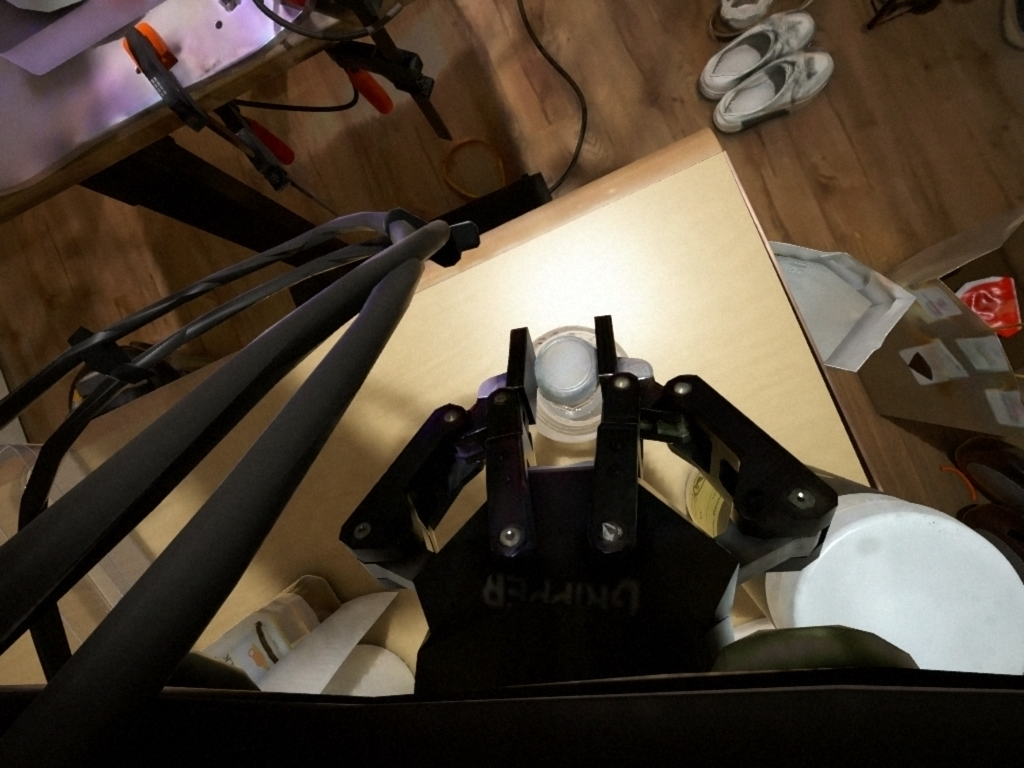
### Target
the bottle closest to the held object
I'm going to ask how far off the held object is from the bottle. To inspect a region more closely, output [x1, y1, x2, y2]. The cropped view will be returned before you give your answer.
[510, 300, 670, 460]
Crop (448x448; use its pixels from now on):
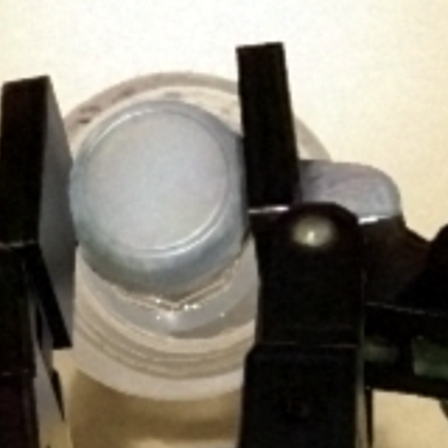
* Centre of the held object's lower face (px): (163, 202)
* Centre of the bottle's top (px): (168, 237)
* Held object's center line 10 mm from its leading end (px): (155, 183)
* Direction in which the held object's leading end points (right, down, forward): [0.23, 0.25, 0.94]
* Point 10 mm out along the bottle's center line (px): (166, 238)
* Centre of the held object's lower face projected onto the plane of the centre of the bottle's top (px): (165, 202)
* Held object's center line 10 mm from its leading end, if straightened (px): (161, 201)

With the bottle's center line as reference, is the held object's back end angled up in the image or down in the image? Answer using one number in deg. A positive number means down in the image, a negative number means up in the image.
-15

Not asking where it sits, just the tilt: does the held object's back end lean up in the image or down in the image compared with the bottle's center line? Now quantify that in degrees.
Up, 15 degrees

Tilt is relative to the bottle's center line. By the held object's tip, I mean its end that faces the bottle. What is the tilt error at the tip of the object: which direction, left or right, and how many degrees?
Right, 5°

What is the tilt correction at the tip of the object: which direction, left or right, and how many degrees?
Left, 5°

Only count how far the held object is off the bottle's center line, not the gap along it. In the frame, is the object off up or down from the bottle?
up

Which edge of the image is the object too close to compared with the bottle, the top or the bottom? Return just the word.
top
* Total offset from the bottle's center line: 5.5 mm
